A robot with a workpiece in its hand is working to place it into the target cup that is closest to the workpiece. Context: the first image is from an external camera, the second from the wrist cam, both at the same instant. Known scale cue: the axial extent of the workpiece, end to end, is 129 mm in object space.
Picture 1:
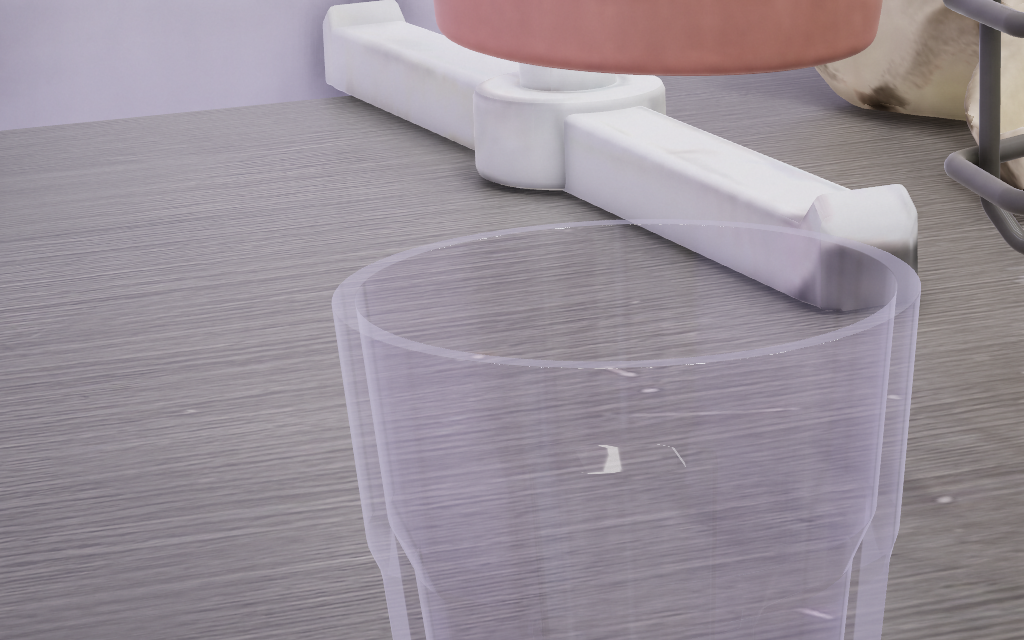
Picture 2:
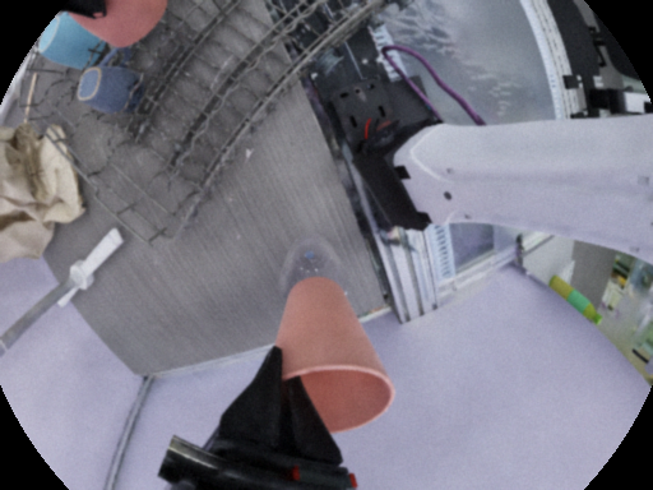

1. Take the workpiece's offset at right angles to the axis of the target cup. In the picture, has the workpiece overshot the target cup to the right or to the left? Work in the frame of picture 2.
It has overshot to the right.
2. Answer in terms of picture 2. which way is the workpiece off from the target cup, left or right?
right
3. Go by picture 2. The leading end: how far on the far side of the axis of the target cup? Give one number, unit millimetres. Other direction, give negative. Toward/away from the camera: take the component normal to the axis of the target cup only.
-5
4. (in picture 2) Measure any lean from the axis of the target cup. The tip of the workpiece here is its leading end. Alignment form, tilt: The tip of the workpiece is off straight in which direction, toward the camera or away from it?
The tip is off straight by 3° away from the camera.
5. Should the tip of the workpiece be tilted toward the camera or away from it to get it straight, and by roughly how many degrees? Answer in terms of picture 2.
Toward the camera, 3°
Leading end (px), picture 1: (655, 42)
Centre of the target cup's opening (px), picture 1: (625, 286)
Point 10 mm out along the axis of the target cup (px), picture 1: (623, 218)
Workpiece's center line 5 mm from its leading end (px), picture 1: (656, 6)
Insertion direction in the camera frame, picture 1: [0.04, 0.96, 0.26]
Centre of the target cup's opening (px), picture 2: (313, 286)
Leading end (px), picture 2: (316, 300)
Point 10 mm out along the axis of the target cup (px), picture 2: (314, 291)
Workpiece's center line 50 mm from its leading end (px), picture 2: (320, 332)
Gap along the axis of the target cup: 35 mm
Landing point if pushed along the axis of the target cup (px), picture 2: (314, 282)
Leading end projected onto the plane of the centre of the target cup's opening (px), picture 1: (662, 287)
